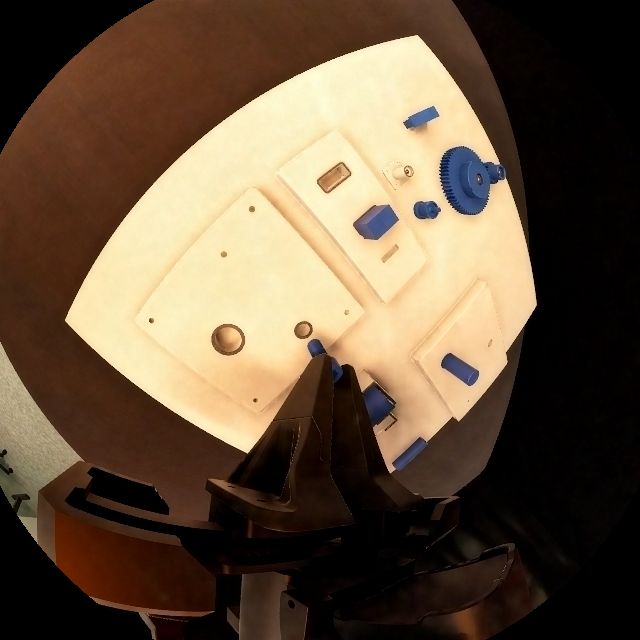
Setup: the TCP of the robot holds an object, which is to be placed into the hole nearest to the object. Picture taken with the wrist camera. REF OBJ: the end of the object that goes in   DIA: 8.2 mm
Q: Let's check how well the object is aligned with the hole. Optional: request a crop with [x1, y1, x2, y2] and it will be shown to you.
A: [270, 290, 370, 390]
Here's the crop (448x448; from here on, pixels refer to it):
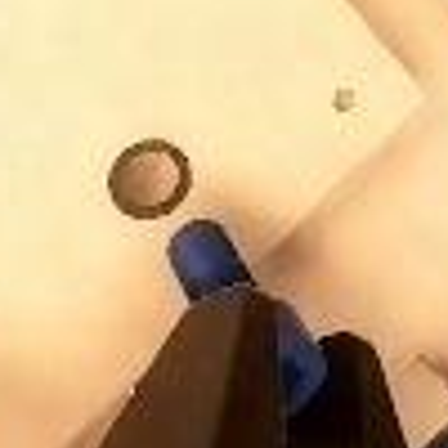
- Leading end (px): (196, 244)
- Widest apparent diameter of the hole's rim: 61 px
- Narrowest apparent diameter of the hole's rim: 54 px
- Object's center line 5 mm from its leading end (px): (208, 267)
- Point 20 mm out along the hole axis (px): (188, 236)
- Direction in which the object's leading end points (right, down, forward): [-0.32, -0.48, 0.82]
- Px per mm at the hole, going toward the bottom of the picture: 6.3
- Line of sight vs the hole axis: 26°
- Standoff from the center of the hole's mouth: 23.2 mm
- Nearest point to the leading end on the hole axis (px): (195, 247)
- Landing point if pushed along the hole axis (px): (151, 178)
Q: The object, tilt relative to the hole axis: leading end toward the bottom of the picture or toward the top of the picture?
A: Up
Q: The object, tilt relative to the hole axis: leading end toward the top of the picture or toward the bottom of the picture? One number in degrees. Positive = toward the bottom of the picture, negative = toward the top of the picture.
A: -9
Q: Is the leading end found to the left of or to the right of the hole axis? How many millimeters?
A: Right, 0.1 mm
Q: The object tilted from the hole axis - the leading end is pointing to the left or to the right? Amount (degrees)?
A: Left, 1°
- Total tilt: 9°
